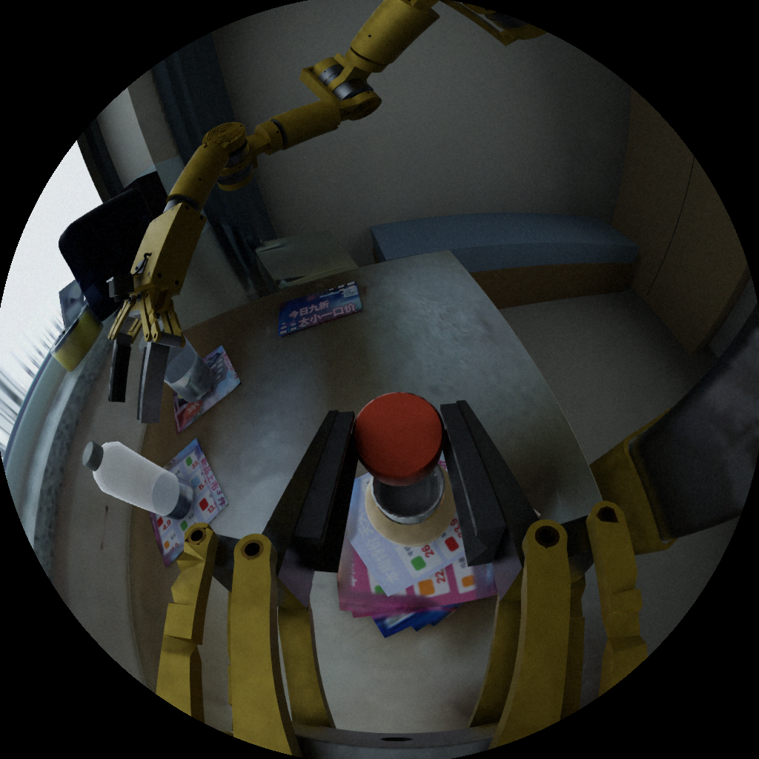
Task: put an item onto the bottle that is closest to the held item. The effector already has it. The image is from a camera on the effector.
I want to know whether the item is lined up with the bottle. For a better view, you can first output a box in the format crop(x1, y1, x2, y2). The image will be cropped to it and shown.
crop(300, 340, 500, 540)
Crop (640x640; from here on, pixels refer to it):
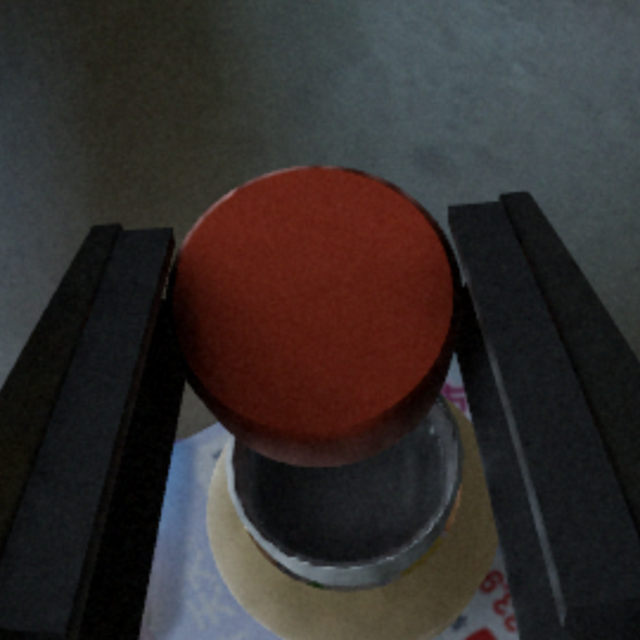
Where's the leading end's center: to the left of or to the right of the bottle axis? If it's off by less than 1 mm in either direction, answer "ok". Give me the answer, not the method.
ok
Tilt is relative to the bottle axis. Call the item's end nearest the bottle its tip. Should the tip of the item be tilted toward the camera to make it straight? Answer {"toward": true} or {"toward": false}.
{"toward": true}
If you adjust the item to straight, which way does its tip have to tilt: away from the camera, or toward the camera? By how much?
Toward the camera, 4 degrees
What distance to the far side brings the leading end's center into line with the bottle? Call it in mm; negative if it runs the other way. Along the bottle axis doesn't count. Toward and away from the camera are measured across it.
-18.0
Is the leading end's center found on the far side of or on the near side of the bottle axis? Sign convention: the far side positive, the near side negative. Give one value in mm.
18.0
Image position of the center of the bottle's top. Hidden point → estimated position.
(344,458)
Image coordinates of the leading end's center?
(321,338)
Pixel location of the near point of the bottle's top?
(366,574)
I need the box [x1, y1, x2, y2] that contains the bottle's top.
[226, 349, 462, 574]
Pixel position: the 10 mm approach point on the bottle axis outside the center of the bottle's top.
(341,442)
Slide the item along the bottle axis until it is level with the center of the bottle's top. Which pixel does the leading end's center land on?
(323,351)
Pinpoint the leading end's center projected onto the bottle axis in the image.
(342,449)
